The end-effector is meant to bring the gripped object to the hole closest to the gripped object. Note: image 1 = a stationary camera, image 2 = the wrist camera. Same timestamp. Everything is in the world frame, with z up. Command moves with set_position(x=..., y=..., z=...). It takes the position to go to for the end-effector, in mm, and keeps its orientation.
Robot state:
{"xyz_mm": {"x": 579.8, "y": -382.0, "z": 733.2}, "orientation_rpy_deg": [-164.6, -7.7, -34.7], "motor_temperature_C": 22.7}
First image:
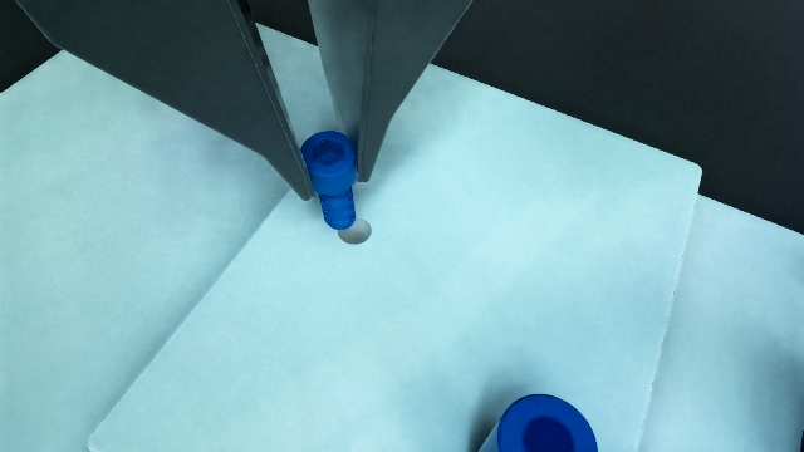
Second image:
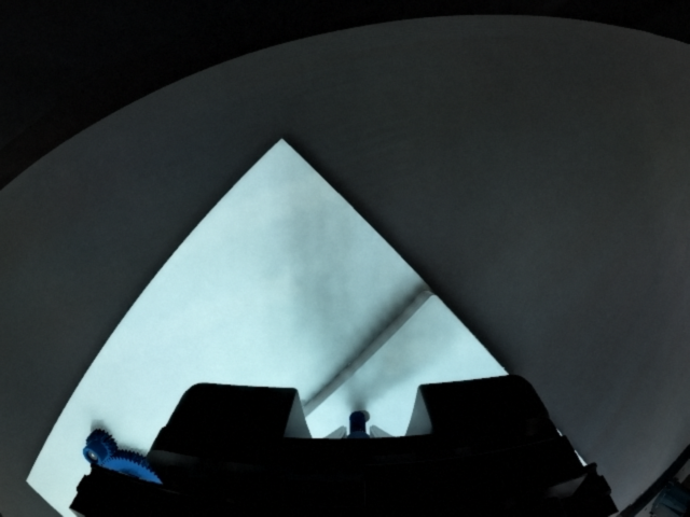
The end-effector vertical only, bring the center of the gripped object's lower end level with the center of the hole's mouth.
set_position(x=579.8, y=-382.0, z=729.7)
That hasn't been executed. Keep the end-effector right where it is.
set_position(x=579.8, y=-382.0, z=733.2)
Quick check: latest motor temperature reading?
22.7 C
